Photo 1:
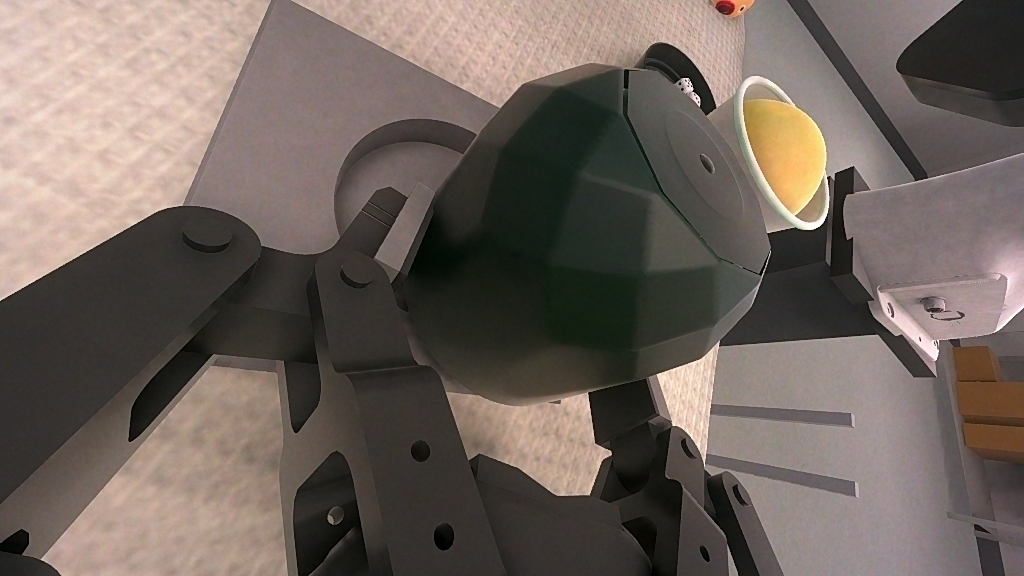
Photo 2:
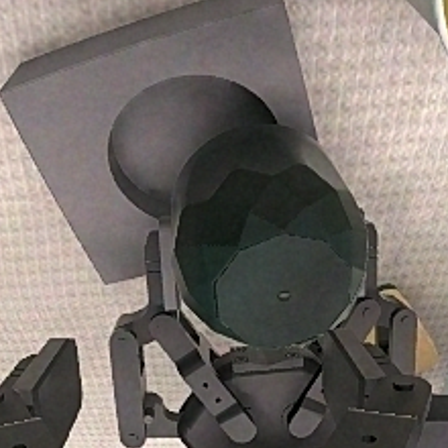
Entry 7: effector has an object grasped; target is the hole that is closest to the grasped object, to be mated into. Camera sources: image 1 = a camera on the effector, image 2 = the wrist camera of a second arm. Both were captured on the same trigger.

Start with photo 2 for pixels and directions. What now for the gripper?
Swing the object's tail end 11 degrees away from the viewer, pivoting on its leading end. Shift the object 25 mm to the left and 20 mm toward the viewer. Then guide it straight in.
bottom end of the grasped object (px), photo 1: (514,287)
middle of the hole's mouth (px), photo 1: (453,216)
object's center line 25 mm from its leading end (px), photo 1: (564,254)
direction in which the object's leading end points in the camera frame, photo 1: [-0.55, 0.36, 0.75]
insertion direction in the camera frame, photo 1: [-0.49, 0.21, 0.85]
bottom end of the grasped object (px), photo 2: (259,207)
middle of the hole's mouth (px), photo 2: (195,156)
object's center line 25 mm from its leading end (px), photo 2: (266,234)
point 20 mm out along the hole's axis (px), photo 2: (196,182)
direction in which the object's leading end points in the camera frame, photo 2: [-0.06, -0.40, 0.92]
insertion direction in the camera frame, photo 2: [-0.05, -0.56, 0.83]
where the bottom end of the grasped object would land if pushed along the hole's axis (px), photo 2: (256,189)
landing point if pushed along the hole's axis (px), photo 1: (496,295)
